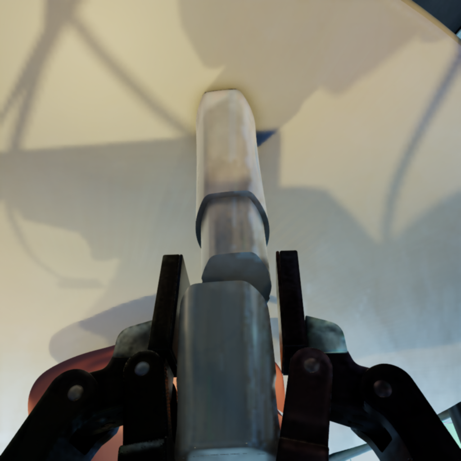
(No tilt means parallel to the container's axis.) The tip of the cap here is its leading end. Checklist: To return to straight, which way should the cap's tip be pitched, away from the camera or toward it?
The tip should be pitched 5.8° away from the camera.
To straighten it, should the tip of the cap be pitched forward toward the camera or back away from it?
The tip should be pitched back away from the camera.
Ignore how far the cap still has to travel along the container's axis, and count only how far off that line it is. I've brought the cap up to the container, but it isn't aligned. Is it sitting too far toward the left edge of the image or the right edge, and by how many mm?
The left edge, 4.3 mm
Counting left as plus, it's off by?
4.3 mm
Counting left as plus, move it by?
-4.3 mm
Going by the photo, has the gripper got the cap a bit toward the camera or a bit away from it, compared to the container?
A bit toward the camera, 1.6 mm.
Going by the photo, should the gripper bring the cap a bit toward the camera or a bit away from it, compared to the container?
A bit away from the camera, 1.6 mm.
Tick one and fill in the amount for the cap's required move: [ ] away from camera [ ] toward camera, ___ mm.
Away from camera, 1.6 mm
